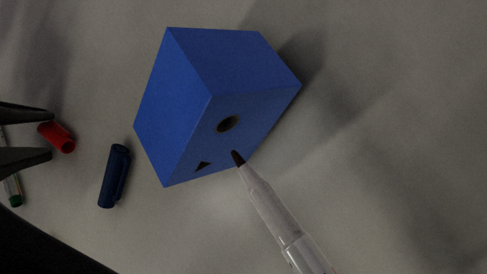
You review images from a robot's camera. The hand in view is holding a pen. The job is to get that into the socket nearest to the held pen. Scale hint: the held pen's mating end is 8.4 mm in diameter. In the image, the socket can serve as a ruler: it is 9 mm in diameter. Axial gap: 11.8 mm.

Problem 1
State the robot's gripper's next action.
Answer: Swing the pen's tail end 4° nearer to the camera, pivoting on its leading end. Move the pen 3.6 mm to the right and 4.7 mm further from the camera. Then guide it straight in.
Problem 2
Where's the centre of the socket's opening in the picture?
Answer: [227, 124]
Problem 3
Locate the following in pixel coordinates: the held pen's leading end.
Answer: [232, 150]
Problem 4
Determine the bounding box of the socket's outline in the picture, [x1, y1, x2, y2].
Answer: [216, 116, 238, 132]
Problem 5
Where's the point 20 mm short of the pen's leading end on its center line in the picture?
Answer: [265, 198]
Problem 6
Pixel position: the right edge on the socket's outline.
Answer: [237, 117]
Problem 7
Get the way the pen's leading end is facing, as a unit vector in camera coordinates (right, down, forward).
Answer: [-0.57, -0.75, 0.34]
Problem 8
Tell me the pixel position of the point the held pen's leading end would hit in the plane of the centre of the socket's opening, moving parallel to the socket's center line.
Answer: [215, 124]
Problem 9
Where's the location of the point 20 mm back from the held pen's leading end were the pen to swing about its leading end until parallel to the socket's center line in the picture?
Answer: [262, 199]
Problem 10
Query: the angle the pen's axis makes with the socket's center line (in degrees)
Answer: 4
